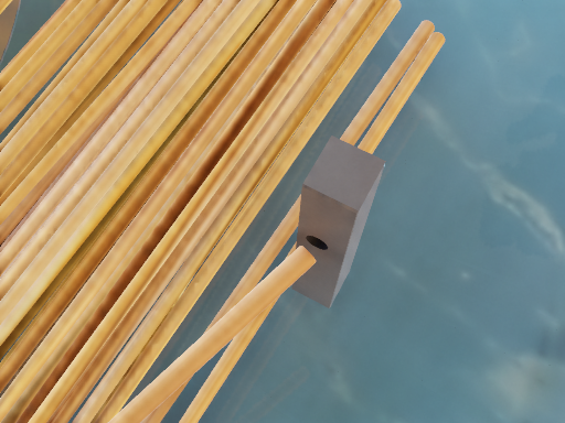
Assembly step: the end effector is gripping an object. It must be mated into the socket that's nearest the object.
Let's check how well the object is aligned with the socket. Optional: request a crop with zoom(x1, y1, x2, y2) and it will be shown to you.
zoom(240, 220, 370, 350)
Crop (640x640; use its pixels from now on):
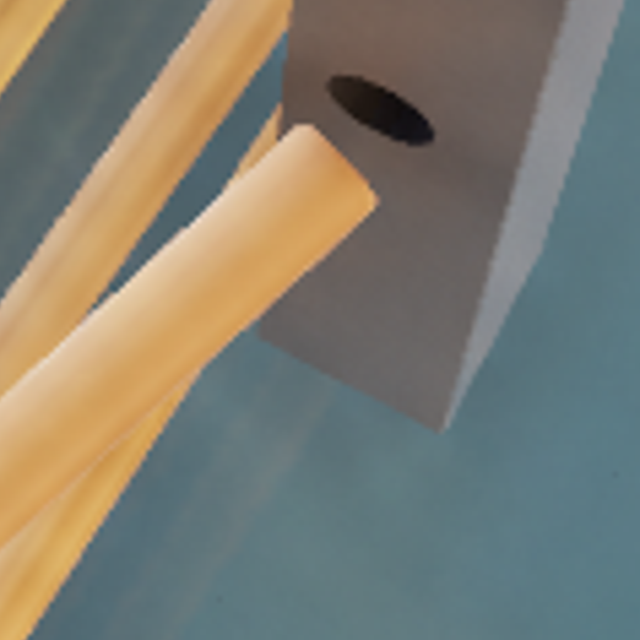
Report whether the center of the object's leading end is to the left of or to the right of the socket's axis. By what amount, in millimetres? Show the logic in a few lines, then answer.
Leading end at [341, 161], socket at [380, 110]
Gap along the axis ≈ 4.1 mm
Pushed straight in, it lands at [371, 109]
Its miss has a component of 8.5 px to the left
Scale that way ≈ 15.58 px/mm
Offset = 8.5 / 15.58 = 0.5 mm
=> Left, 0.5 mm
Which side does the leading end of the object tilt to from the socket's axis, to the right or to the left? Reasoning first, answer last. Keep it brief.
Leading end at [341, 161]
20 mm back along its center line: [110, 374]
If it were straight, that would be at [191, 427]
The difference has a component of 98.3 px to the left
At about 16.0 px/mm, that's 98.3 / 16.0 = 6.1 mm
Its back end leans asin(6.1 / 20) = 18° that way, so its leading end points to the right
=> Right
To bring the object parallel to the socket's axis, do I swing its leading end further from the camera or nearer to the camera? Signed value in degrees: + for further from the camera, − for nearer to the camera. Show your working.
If it were straight, the object would be seen about 70° from end-on
It's seen about 85° from end-on
Its back end leans 85 - 70 = 15° further from the camera, so its leading end points nearer to the camera
=> 15
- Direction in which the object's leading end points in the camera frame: [0.74, -0.67, 0.10]
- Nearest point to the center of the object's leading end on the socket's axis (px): [351, 162]
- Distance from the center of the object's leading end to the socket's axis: 0.9 mm
